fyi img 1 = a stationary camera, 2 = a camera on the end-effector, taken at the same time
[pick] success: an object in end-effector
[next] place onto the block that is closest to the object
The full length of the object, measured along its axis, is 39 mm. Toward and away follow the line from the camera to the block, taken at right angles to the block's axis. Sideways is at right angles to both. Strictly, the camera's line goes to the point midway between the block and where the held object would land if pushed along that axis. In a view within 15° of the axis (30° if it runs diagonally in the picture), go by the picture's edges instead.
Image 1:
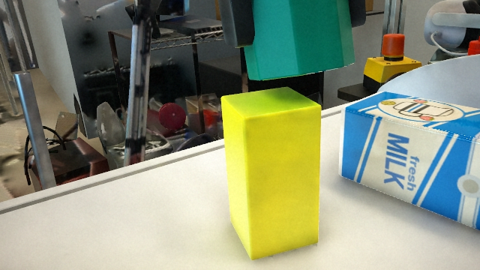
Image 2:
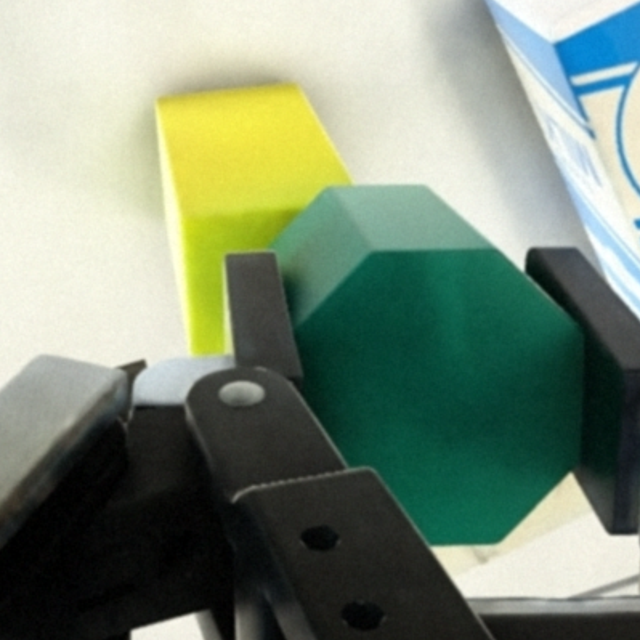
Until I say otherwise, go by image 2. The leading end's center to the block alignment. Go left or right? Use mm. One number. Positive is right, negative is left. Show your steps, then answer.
Leading end at (377, 304), block at (278, 292)
Gap along the axis ≈ 8.8 mm
Pushed straight on, it lands at (364, 277)
Its miss has a component of 85.3 px right
Scale that way ≈ 6.21 px/mm
Offset = 85.3 / 6.21 = 13.7 mm
So: -13.7

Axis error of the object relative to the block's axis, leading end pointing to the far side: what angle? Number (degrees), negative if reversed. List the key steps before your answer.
Leading end at (377, 304)
30 mm back along its center line: (420, 374)
If it were straight, that would be at (433, 417)
The difference has a component of 41.7 px to the near side
At about 6.41 px/mm, that's 41.7 / 6.41 = 6.5 mm
Its tail end leans asin(6.5 / 30) = 13° that way, so its leading end points to the far side
So: +13

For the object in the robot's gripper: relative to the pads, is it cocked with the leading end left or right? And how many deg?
Left, 1°
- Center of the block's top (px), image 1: (268, 100)
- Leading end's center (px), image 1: (301, 71)
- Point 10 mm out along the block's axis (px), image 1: (267, 73)
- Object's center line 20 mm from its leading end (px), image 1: (293, 17)
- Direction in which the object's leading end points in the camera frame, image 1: [0.17, 0.97, 0.19]
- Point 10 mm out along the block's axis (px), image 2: (289, 324)
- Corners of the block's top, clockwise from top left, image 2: (178, 220), (367, 199), (372, 360), (193, 381)
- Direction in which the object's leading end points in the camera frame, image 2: [-0.02, -0.14, 0.99]
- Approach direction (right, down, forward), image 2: [-0.09, -0.34, 0.94]
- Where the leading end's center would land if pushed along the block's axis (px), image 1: (301, 94)
